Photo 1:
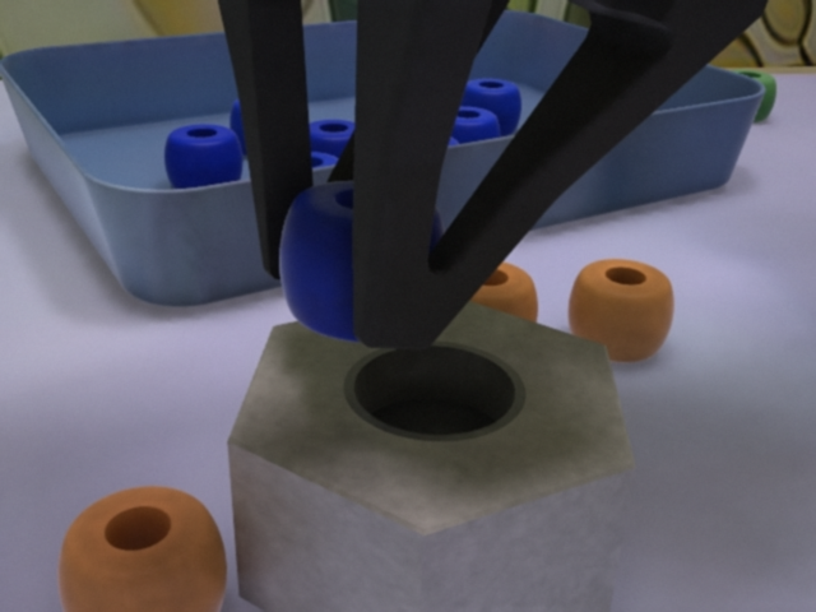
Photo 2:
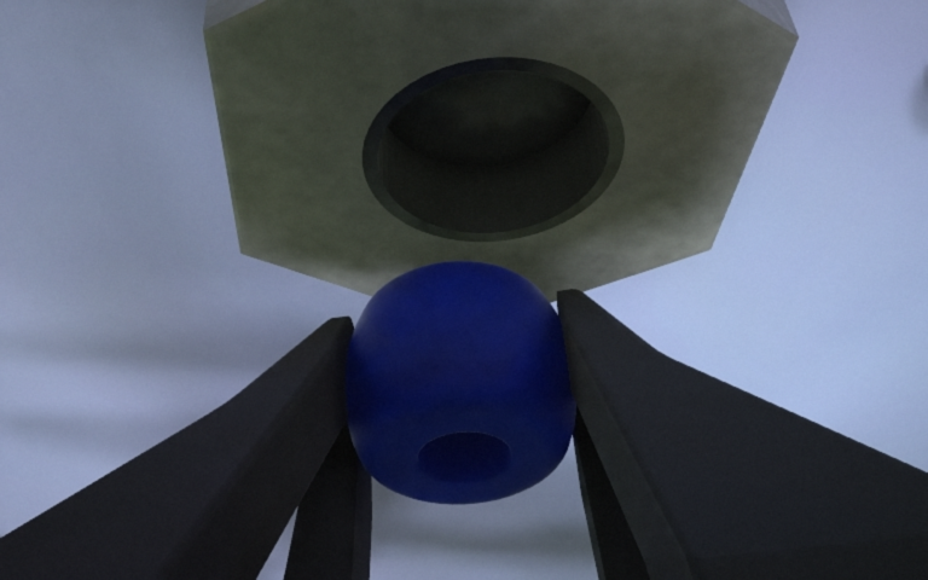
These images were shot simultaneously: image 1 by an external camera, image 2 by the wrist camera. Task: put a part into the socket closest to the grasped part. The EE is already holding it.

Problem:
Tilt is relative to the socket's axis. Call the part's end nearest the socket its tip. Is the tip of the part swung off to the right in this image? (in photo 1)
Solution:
No.
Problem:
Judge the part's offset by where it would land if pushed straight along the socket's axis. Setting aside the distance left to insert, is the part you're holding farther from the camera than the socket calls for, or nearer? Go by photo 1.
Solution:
Nearer
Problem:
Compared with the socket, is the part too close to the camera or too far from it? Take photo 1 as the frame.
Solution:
Too close
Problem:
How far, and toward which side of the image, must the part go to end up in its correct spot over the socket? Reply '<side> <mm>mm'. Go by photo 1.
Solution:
right 14mm
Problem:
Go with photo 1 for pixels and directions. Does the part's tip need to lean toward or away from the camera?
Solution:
It needs to lean away from the camera.
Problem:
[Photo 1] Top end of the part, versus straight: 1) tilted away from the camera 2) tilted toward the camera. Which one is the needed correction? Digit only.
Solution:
2
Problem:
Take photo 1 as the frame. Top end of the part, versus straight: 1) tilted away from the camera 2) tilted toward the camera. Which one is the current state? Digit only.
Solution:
1
